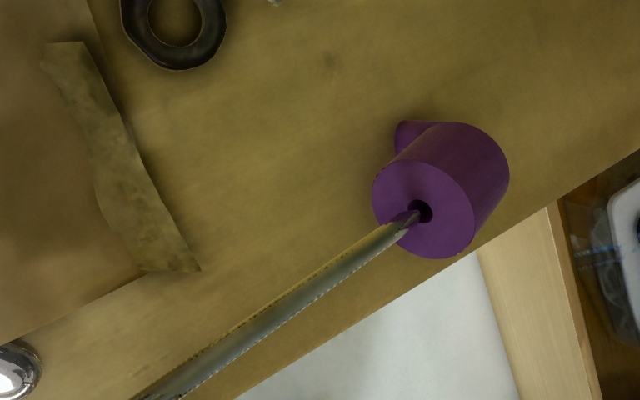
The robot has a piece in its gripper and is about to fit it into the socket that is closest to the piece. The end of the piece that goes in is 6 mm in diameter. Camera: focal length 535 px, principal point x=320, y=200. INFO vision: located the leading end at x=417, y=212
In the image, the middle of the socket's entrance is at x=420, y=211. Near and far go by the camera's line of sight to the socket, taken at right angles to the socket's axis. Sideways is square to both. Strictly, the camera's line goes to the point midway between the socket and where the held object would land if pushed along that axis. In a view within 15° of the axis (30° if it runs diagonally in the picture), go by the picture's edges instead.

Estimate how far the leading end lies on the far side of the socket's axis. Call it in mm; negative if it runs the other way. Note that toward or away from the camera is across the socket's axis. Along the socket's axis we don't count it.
-0.4
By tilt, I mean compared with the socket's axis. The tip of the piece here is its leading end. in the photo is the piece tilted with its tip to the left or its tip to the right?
right
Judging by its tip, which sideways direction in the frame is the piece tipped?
Right
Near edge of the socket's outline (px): x=427, y=203
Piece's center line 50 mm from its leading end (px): x=296, y=299
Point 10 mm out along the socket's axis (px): x=404, y=228
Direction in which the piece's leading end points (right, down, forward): [0.70, -0.40, 0.59]
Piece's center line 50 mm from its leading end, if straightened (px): x=323, y=316
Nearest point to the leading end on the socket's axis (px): x=417, y=214
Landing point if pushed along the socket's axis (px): x=420, y=210
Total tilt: 10°
